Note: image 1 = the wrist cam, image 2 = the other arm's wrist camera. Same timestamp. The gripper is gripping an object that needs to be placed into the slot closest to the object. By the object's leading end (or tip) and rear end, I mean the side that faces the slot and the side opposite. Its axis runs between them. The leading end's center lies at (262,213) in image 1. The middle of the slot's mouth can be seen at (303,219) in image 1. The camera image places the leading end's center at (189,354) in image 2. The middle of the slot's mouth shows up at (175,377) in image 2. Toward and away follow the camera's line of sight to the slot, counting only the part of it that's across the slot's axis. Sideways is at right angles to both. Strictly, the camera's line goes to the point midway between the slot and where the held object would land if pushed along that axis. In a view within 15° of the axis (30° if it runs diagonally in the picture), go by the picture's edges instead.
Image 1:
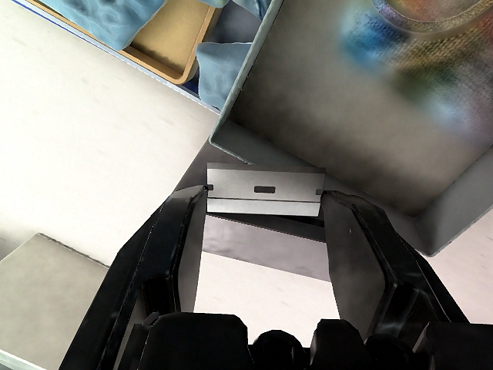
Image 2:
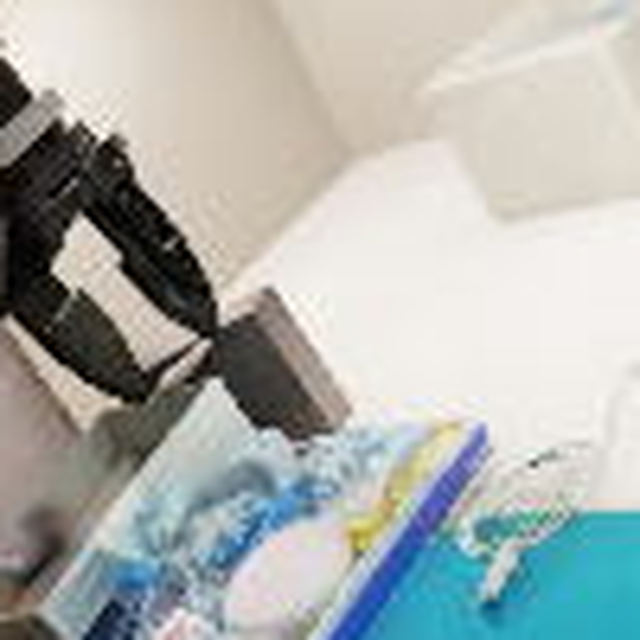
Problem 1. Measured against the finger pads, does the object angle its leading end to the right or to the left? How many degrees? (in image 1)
1° right
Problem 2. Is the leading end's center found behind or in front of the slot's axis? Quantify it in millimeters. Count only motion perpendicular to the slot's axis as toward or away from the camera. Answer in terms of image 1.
8.7 mm in front
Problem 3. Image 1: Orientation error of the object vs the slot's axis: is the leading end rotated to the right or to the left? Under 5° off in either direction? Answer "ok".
right
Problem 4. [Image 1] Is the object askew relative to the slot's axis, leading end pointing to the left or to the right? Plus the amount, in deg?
7° right
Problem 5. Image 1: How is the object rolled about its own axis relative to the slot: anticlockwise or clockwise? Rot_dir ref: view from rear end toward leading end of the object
anticlockwise
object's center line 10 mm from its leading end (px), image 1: (264,189)
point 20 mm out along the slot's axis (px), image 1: (319,174)
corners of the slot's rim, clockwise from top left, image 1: (250,203), (358,228), (359,236), (248,209)
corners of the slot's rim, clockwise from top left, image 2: (139,392), (208,353), (213,361), (145,400)
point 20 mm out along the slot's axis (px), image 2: (153,410)
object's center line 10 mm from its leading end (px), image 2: (180,369)
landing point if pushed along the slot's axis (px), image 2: (192,349)
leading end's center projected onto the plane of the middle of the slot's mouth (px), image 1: (260,220)
